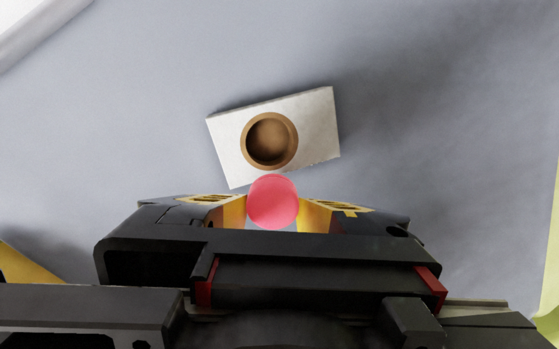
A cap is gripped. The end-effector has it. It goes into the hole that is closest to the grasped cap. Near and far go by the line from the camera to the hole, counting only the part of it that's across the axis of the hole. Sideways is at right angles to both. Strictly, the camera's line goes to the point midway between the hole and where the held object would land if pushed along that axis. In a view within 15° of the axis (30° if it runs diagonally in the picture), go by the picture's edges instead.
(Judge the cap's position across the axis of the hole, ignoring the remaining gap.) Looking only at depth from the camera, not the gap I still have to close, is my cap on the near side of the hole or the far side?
It's on the far side.
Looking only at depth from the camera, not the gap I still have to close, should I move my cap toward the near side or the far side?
Toward the near side.
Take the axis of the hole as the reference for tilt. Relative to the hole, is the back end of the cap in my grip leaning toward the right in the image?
No
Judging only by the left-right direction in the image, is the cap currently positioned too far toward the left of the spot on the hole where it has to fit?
Yes
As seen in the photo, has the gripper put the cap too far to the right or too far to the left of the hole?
It has put it too far to the left.
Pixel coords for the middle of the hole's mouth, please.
(270, 142)
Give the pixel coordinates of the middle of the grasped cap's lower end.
(273, 195)
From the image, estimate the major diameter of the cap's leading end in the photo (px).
48
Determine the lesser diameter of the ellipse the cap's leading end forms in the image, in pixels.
42
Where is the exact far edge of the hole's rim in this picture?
(281, 162)
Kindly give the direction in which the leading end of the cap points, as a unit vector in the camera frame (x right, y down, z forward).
[-0.02, -0.40, 0.92]
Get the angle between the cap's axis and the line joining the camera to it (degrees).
29
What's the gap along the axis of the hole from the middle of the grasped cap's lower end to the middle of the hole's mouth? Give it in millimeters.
16 mm
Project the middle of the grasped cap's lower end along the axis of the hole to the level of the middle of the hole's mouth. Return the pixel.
(268, 185)
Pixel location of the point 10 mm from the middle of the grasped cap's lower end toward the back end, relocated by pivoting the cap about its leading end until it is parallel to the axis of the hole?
(276, 202)
